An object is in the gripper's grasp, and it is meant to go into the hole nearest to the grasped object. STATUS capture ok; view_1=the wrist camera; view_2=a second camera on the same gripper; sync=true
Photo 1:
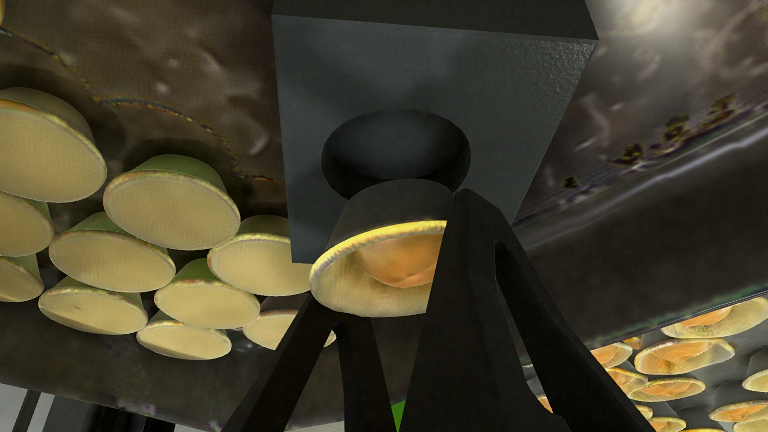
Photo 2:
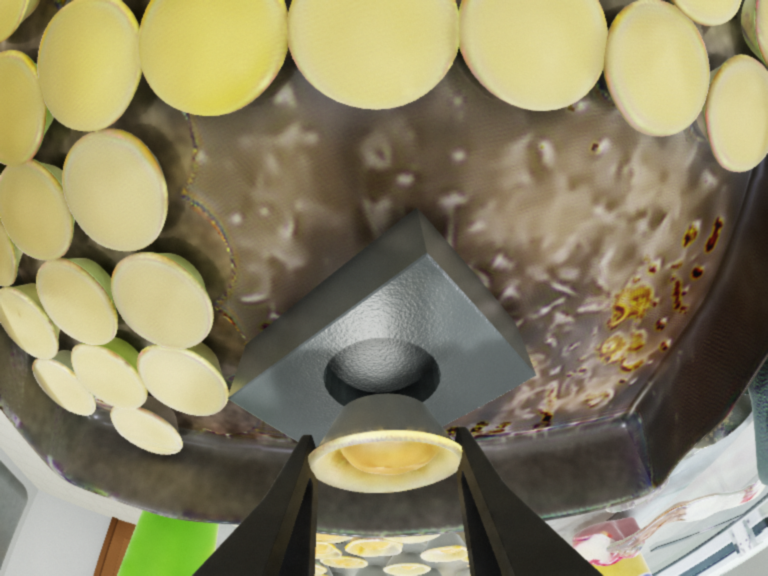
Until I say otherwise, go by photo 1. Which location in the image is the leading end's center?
(398, 208)

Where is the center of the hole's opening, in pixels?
(397, 165)

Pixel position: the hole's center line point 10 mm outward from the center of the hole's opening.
(397, 190)

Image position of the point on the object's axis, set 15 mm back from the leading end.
(406, 255)

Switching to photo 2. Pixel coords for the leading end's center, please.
(384, 414)

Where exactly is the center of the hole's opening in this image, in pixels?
(382, 381)

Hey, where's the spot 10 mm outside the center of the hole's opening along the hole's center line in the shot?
(382, 400)

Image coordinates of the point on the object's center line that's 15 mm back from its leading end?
(385, 451)

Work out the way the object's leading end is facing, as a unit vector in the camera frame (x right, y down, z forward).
[-0.03, -0.69, 0.72]

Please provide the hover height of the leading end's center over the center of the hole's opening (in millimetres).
17

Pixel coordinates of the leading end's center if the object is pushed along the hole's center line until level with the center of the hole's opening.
(383, 380)

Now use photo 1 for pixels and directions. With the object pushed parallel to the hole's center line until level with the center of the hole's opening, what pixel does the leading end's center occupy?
(397, 163)

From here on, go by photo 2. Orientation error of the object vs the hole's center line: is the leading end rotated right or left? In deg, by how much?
1.0° left

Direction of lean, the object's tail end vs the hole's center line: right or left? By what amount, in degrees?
1.0° right

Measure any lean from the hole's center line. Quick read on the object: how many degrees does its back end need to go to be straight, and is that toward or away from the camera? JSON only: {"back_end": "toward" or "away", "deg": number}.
{"back_end": "toward", "deg": 9.1}

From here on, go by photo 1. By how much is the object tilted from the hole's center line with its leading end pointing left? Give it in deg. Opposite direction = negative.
6.9

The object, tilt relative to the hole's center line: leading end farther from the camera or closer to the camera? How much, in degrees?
6.0° closer
